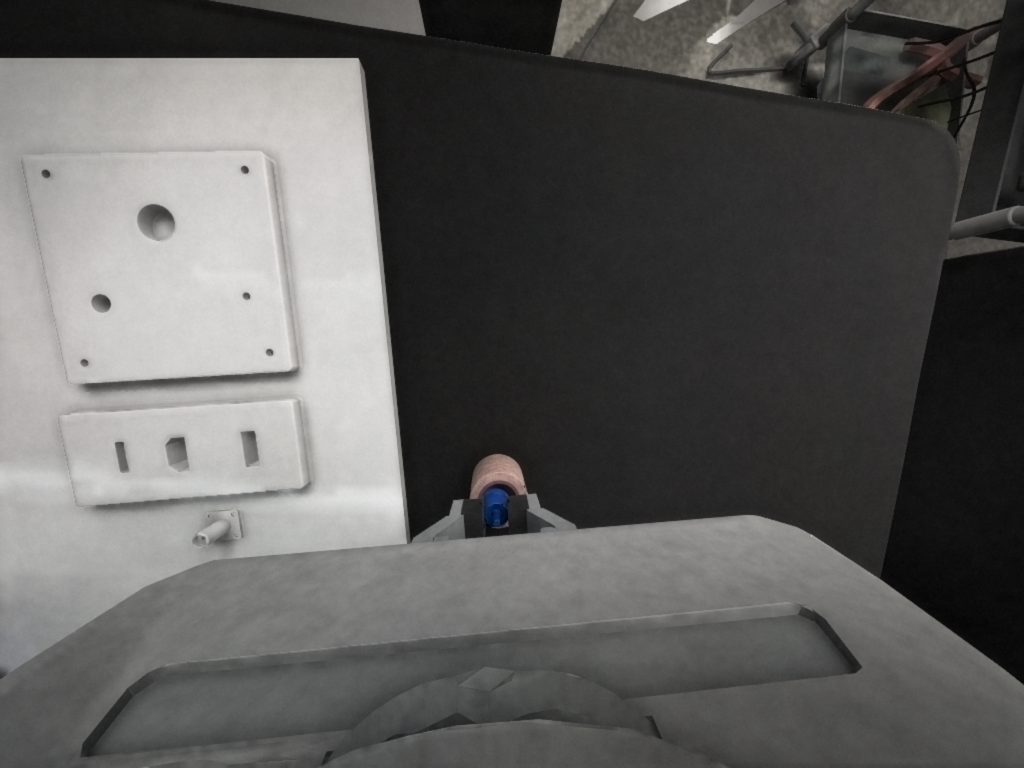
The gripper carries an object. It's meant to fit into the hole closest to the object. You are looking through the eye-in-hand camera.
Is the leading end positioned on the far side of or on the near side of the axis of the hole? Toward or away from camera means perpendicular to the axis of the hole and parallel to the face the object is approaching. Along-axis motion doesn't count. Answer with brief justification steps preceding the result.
Leading end at (495, 500), hole at (499, 500)
Gap along the axis ≈ 3.6 mm
Pushed straight in, it lands at (495, 497)
Its miss has a component of 3.7 px to the near side
Scale that way ≈ 1.79 px/mm
Offset = 3.7 / 1.79 = 2.1 mm
Answer: near side
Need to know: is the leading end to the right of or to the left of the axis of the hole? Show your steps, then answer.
Leading end at (495, 500), hole at (499, 500)
Gap along the axis ≈ 3.6 mm
Pushed straight in, it lands at (495, 497)
Its miss has a component of 3.0 px left
Scale that way ≈ 1.88 px/mm
Offset = 3.0 / 1.88 = 1.6 mm
Answer: left
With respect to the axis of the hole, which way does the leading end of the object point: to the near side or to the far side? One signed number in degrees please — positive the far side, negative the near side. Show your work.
If it were straight, the object would be seen about 26° from end-on
It's seen about 27° from end-on
Its rear end leans 27 - 26 = 1° to the far side, so its leading end points to the near side
Answer: -1
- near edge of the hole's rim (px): (498, 483)
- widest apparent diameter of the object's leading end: 26 px
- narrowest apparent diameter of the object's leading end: 24 px
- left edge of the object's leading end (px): (482, 501)
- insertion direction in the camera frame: [-0.07, -0.10, 0.99]
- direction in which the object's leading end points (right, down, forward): [-0.06, -0.13, 0.99]
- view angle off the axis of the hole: 26°
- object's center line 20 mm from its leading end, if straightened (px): (496, 520)
